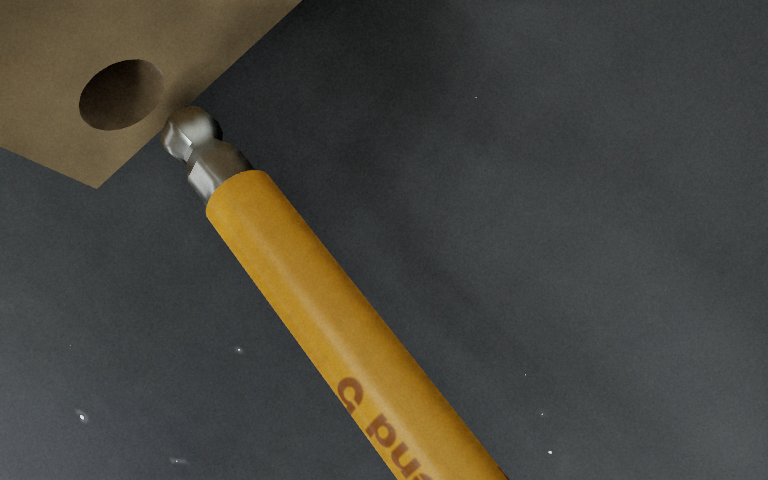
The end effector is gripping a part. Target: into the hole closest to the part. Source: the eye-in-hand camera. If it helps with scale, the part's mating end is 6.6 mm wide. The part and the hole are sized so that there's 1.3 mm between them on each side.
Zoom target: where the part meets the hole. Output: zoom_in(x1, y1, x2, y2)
zoom_in(20, 20, 320, 320)
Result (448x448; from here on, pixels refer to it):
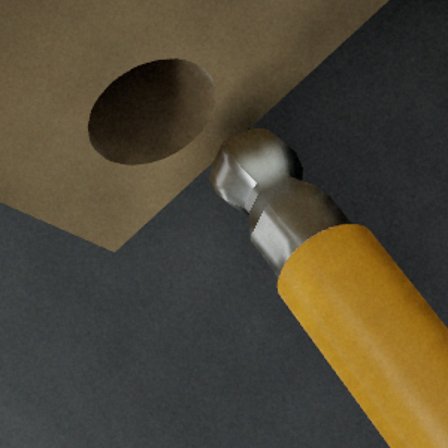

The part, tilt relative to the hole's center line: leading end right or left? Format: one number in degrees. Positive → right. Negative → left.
1

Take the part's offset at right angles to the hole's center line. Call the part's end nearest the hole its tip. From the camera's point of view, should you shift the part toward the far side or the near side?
The near side

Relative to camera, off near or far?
Far

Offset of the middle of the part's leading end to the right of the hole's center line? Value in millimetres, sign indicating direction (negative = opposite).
3.2
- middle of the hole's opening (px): x=154, y=113
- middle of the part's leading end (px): x=241, y=152
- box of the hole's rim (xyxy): [87, 58, 215, 165]
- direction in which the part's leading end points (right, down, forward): [-0.60, -0.72, 0.34]
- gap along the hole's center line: 2.2 mm
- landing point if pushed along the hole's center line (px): x=226, y=133
